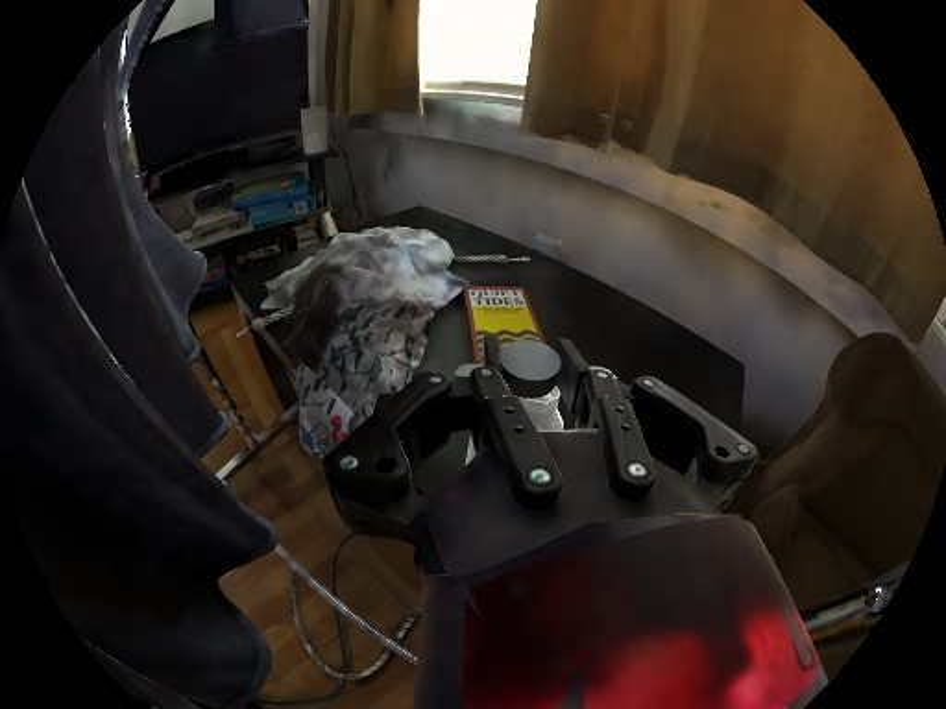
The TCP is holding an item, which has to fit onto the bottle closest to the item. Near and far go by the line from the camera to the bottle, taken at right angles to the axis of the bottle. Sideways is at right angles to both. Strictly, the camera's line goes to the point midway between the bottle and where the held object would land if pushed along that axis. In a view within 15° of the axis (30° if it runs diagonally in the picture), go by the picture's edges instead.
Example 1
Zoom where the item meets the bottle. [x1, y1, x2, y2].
[430, 290, 620, 480]
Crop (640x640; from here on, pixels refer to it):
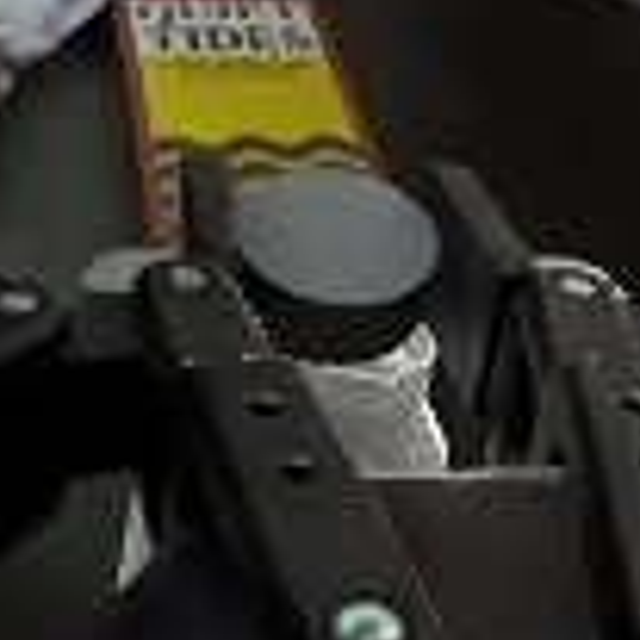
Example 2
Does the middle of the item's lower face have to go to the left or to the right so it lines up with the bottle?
Right
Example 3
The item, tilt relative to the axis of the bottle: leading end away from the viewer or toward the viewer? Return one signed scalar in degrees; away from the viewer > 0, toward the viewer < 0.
-3
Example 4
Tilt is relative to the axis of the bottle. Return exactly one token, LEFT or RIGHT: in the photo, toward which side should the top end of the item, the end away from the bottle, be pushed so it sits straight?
RIGHT
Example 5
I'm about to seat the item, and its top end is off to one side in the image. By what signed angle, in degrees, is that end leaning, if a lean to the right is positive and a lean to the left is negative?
-5°
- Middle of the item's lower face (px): [325, 292]
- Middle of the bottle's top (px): [364, 320]
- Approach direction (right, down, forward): [-0.09, 0.71, 0.69]
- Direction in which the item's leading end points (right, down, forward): [-0.03, 0.77, 0.64]
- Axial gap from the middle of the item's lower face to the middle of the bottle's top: 4.2 mm
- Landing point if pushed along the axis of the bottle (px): [319, 311]
